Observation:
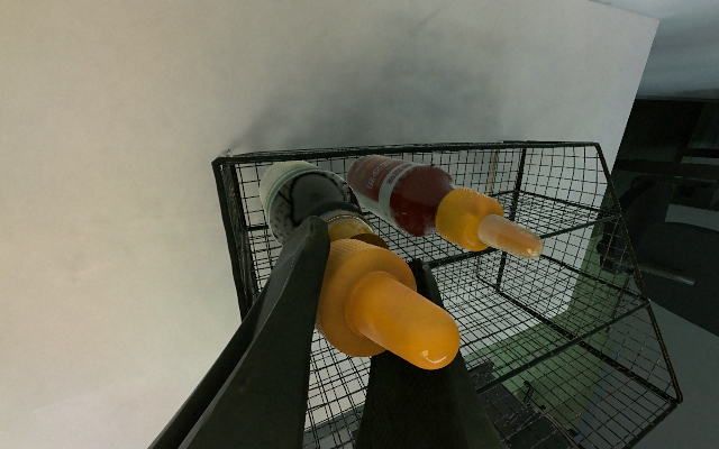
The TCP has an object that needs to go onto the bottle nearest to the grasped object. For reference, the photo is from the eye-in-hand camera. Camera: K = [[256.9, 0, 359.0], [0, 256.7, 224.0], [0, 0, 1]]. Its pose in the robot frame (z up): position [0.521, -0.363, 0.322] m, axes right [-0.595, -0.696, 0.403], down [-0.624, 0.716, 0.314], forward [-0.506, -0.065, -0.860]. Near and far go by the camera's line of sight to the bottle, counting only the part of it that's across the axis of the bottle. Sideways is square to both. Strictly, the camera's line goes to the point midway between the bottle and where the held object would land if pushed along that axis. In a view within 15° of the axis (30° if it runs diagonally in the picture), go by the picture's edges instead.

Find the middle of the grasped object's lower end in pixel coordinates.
(345, 286)
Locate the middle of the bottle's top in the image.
(361, 264)
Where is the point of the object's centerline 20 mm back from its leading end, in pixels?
(373, 305)
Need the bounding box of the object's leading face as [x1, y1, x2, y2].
[297, 238, 386, 334]
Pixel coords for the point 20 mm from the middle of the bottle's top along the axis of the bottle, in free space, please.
(387, 292)
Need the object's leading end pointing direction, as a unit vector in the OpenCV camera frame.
[-0.43, -0.04, 0.90]
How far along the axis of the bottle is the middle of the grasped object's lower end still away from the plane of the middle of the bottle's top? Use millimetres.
9.5 mm
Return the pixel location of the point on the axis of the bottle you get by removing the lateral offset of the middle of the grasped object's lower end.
(372, 276)
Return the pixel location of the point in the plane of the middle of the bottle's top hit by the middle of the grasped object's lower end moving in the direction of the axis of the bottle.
(336, 272)
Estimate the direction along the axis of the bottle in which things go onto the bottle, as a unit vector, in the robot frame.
[0.00, 0.00, -1.00]
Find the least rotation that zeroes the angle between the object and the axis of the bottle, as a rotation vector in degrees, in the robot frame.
[-12, -10, 0]
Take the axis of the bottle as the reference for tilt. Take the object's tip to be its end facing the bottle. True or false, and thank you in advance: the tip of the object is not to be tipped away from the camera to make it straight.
True
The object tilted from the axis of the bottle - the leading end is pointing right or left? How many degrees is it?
10 deg left
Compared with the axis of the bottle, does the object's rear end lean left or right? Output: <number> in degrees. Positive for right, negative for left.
10
